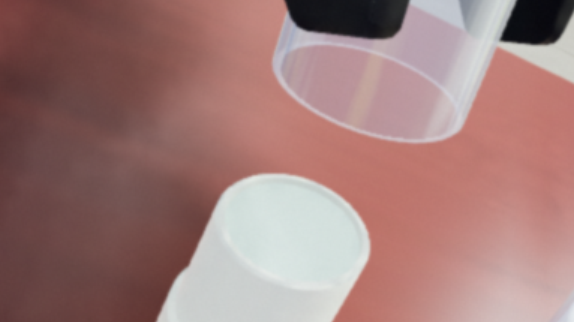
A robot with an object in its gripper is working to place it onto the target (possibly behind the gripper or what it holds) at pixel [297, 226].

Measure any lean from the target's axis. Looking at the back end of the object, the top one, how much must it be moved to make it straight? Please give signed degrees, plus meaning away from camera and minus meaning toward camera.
-5.8°

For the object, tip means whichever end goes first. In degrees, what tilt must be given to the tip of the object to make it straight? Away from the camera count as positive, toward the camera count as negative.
+5.8°

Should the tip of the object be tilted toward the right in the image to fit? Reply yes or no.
no

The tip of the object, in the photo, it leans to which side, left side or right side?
right
